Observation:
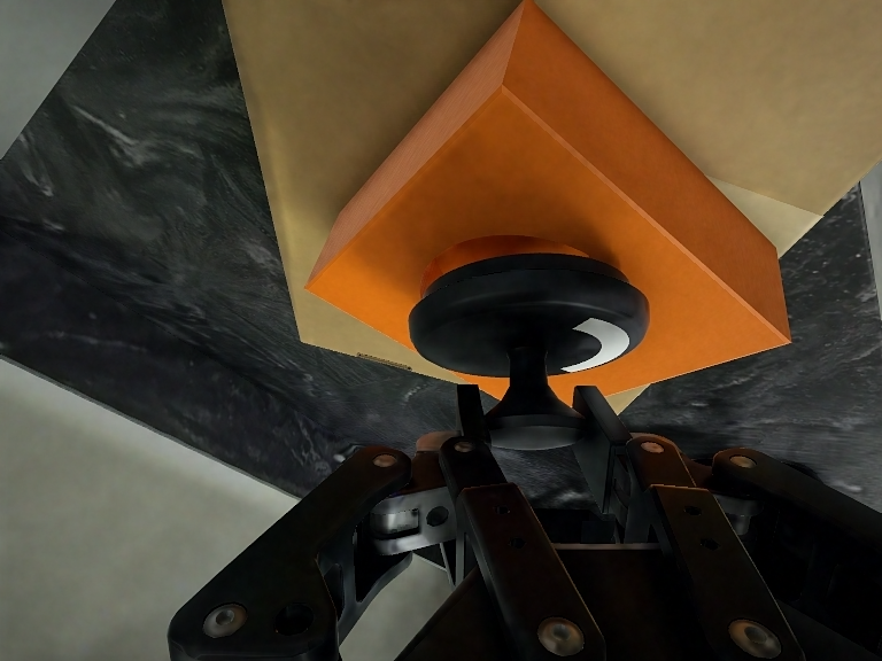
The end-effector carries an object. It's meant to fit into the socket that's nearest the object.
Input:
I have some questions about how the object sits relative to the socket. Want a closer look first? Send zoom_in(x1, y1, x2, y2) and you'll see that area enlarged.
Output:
zoom_in(270, 0, 750, 480)
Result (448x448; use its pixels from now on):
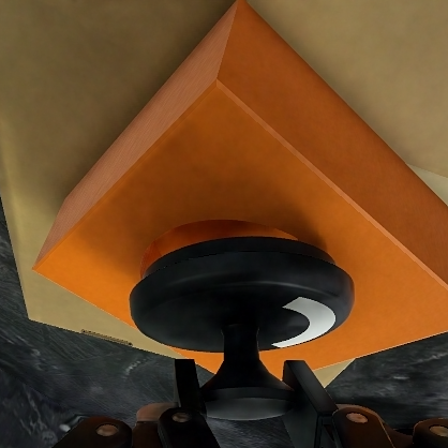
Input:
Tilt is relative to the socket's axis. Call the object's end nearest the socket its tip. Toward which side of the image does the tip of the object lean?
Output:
Left
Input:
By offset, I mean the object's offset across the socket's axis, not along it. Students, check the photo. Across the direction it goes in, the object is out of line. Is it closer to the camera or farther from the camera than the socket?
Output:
Closer
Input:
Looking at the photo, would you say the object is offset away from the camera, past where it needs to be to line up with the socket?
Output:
No
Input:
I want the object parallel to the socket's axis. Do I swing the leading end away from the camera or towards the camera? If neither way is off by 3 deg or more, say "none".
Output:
Away
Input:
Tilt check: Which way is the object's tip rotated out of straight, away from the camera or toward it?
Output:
The tip is rotated 13° toward the camera.
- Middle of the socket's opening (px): (233, 289)
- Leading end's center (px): (237, 283)
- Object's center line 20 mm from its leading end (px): (240, 337)
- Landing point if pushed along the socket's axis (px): (241, 260)
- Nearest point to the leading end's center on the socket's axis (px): (229, 310)
